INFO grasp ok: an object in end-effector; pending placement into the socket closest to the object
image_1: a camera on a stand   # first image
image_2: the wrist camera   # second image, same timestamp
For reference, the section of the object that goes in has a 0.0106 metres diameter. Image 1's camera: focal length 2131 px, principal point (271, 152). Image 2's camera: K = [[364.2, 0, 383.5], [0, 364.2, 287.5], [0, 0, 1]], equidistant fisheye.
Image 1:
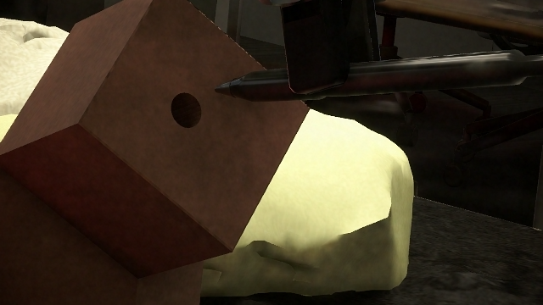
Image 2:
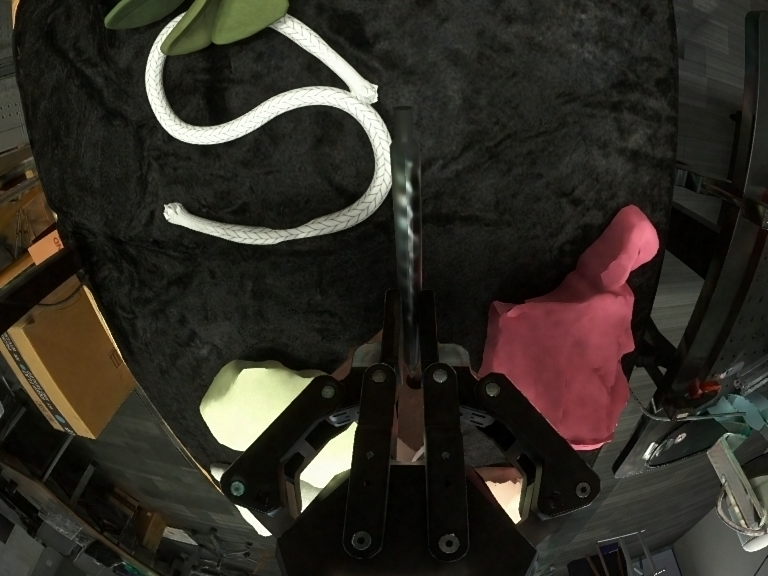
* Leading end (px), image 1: (217, 89)
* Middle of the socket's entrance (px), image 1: (186, 110)
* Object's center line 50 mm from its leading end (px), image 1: (320, 81)
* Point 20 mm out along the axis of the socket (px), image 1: (219, 97)
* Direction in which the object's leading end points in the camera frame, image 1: [-0.66, 0.03, 0.75]
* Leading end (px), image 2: (412, 376)
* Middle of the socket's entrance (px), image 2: (415, 380)
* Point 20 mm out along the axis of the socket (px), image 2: (419, 366)
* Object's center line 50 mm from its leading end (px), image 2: (411, 316)
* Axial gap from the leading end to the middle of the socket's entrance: 14.5 mm
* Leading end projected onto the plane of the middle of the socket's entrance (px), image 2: (410, 385)
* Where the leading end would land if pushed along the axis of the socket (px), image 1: (193, 99)
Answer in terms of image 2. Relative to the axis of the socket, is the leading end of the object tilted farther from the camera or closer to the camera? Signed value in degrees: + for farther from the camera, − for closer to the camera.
-8
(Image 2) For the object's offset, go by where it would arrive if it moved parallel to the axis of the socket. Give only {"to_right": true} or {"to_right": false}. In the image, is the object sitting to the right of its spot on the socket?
{"to_right": false}
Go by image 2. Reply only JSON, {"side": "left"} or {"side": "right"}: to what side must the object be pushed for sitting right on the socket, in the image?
{"side": "right"}
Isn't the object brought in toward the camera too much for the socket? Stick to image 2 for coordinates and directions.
Yes
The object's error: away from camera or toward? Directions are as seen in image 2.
Toward the camera.
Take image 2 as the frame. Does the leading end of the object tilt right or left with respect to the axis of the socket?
Right
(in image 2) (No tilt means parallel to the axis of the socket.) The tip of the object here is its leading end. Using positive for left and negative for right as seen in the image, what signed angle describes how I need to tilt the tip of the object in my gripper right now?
8°
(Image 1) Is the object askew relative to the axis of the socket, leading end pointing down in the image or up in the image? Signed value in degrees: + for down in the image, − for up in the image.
-11
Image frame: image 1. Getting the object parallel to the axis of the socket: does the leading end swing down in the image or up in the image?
Down
